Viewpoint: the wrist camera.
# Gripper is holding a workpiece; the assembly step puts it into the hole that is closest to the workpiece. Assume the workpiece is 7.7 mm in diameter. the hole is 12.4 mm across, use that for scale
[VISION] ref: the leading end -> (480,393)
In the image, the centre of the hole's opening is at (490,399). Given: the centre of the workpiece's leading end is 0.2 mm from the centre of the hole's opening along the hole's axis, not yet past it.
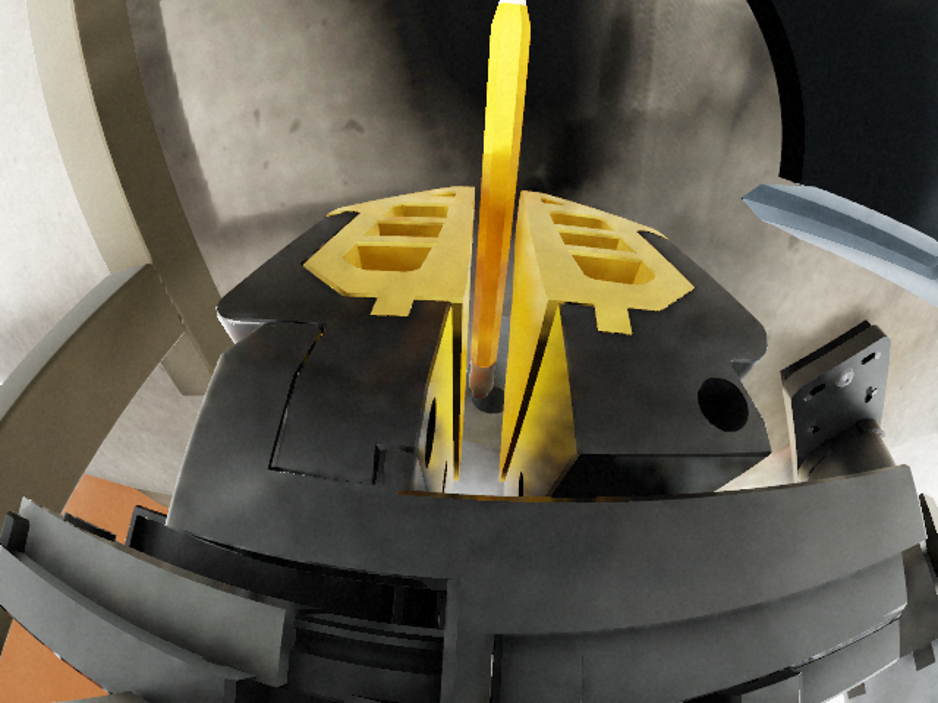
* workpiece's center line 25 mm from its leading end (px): (485,335)
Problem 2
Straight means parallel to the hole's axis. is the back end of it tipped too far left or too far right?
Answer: left
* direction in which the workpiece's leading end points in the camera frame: [-0.04, 0.74, 0.68]
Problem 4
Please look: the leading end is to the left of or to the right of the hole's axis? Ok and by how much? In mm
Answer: 3.7 mm left
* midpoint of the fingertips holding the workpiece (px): (496,204)
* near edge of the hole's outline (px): (488,413)
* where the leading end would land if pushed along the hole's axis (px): (480,393)
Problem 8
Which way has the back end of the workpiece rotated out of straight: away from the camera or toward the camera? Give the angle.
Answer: Toward the camera, 3°
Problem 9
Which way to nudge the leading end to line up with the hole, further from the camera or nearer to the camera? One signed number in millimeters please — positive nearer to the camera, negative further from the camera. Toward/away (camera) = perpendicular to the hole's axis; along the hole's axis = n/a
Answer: 1.5
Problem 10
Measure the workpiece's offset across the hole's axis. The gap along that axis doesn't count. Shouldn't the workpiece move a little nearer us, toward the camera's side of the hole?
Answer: Yes
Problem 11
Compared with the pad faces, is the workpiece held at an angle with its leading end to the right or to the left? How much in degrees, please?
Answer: 0 degrees
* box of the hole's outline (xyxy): [471, 385, 509, 413]
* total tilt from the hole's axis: 4 degrees
